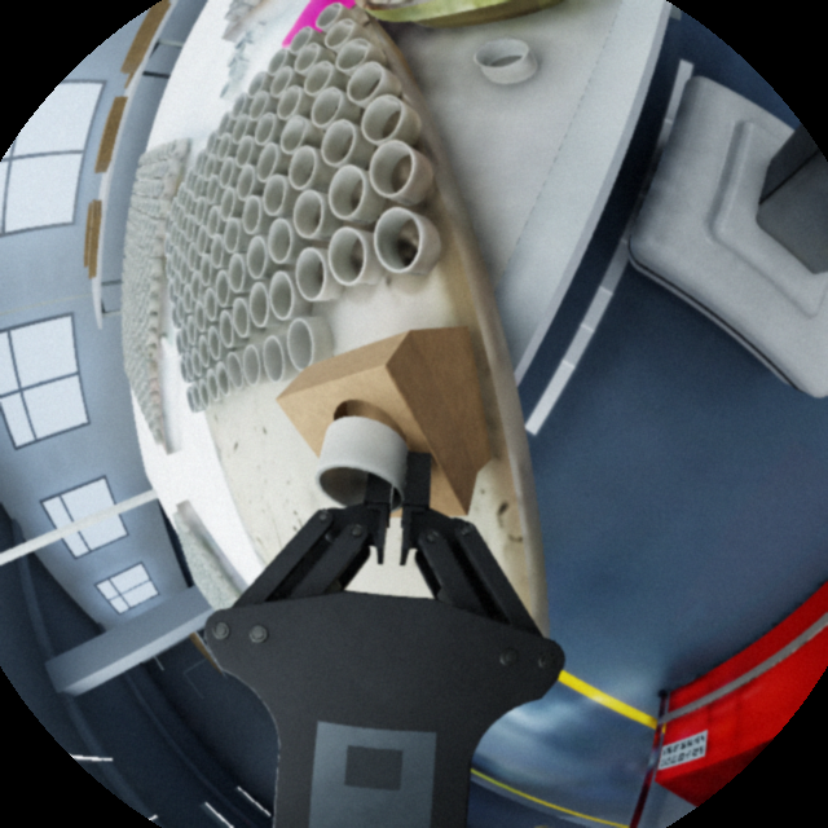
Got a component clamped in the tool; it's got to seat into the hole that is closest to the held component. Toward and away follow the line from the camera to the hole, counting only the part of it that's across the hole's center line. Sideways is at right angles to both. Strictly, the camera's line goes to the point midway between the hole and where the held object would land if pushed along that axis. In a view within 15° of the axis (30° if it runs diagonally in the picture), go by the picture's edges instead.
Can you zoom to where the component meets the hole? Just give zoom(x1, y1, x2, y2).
zoom(300, 350, 490, 540)
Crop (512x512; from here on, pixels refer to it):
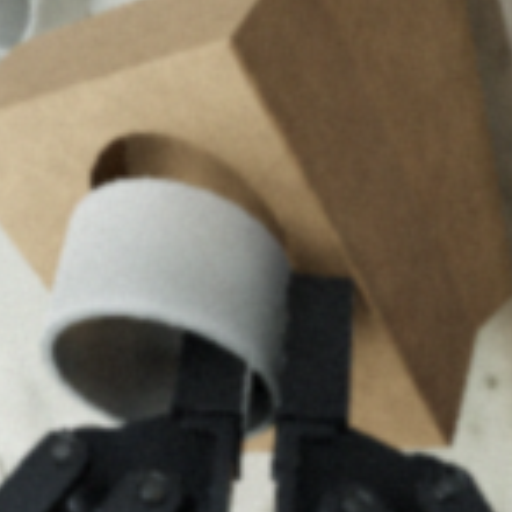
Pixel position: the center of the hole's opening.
(190, 239)
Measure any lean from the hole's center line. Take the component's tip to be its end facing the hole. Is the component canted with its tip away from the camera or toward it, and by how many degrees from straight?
Tip toward the camera, 3°
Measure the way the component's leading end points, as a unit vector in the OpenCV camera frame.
[0.05, -0.76, 0.65]
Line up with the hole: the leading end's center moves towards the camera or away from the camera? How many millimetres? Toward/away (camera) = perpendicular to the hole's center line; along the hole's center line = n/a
away, 2 mm
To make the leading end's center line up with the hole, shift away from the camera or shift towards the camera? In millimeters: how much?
away, 2 mm
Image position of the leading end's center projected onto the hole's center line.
(174, 267)
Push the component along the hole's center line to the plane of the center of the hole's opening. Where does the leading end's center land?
(198, 234)
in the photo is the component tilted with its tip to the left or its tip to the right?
left
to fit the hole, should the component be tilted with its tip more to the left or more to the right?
right
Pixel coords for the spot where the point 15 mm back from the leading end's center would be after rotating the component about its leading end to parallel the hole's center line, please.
(135, 349)
